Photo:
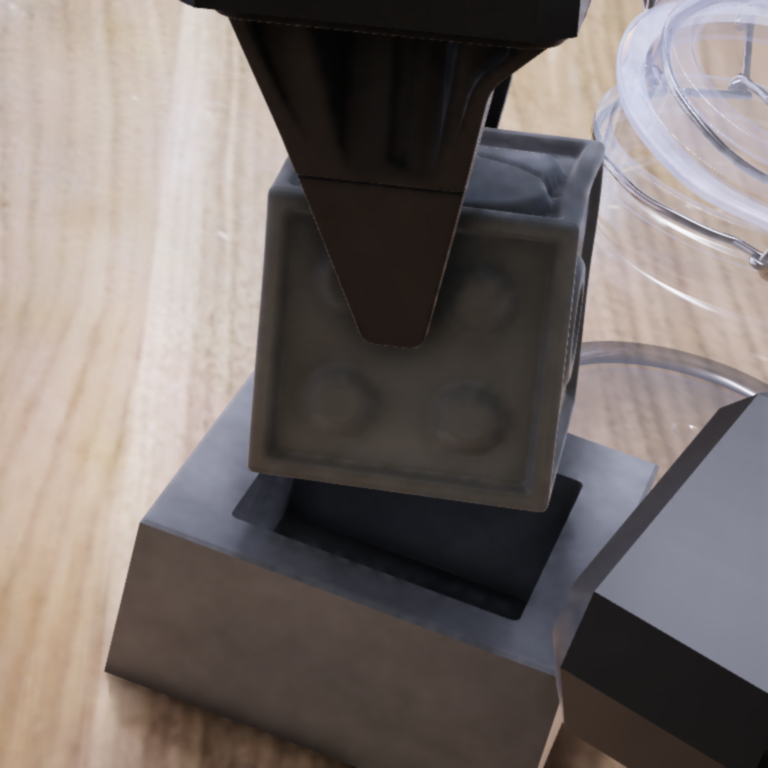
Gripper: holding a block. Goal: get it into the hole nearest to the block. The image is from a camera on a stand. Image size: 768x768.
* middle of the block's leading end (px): x=416, y=439
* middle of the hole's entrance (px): x=413, y=498
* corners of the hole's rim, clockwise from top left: x=319, y=387, x=584, y=483, x=518, y=622, x=229, y=515
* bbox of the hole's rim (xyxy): [229, 387, 584, 622]
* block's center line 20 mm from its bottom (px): x=426, y=339
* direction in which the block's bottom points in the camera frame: [-0.09, 0.93, 0.36]
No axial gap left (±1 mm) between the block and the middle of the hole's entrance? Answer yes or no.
no
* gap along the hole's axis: 12.1 mm
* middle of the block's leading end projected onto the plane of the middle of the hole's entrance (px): x=401, y=492
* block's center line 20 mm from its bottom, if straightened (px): x=442, y=348
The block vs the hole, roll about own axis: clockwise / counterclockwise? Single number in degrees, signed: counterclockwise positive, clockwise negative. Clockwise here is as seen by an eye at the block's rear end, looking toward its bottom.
6
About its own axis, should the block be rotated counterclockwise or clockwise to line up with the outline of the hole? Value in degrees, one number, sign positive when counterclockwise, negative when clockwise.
-6
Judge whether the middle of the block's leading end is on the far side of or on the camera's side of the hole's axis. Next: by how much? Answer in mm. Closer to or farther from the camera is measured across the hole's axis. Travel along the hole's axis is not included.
far side, 0.9 mm
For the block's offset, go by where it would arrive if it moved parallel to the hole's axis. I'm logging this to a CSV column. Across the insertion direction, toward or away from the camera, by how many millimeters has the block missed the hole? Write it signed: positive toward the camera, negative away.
-0.9
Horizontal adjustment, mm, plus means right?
2.6 mm
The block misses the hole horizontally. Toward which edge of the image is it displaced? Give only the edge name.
left
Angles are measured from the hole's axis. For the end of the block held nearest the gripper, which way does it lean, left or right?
left
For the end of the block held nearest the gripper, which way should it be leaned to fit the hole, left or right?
right
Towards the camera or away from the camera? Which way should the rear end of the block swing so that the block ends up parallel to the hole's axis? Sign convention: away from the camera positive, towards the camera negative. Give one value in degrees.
-7
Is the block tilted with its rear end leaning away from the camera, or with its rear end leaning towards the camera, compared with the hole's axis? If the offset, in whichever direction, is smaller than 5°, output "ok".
away
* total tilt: 12°
